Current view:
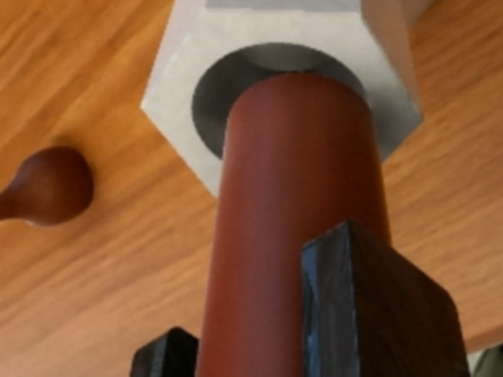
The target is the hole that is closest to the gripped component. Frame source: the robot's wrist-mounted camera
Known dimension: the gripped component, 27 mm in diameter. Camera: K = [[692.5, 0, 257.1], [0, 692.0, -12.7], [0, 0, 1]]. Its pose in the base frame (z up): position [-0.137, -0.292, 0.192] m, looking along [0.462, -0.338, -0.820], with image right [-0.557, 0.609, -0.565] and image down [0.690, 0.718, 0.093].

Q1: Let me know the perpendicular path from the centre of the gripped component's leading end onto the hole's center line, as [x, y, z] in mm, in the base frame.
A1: [0.1, -3.6, 2.8]
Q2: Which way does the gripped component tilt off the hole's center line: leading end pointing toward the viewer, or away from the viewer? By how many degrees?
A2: 0°
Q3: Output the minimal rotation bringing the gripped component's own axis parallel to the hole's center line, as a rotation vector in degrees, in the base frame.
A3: [1, 1, -1]
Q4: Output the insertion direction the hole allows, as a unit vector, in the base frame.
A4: [0.00, -0.61, -0.79]
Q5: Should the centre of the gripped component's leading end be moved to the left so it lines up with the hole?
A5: yes
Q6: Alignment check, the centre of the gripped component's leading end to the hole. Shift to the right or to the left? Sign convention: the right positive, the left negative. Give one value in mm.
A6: -3.8
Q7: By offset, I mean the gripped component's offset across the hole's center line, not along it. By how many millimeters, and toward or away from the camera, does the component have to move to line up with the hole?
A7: 2.5 mm toward the camera.
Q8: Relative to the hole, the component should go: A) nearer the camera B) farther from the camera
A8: A
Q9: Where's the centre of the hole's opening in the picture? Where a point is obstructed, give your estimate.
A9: [280, 115]
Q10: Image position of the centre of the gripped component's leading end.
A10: [300, 130]
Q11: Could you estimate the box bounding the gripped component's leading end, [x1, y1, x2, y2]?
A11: [227, 71, 375, 182]
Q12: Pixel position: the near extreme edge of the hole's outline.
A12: [282, 42]
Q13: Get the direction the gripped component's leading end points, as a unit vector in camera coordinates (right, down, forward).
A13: [0.05, -0.51, 0.86]
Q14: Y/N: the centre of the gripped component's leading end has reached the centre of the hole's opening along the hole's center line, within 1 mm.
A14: yes
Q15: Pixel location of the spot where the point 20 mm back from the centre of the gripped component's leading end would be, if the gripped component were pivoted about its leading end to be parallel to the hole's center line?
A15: [298, 217]
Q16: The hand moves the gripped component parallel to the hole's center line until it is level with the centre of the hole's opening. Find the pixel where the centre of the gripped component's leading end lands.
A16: [300, 127]
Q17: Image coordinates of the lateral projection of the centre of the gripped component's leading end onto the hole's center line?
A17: [280, 118]
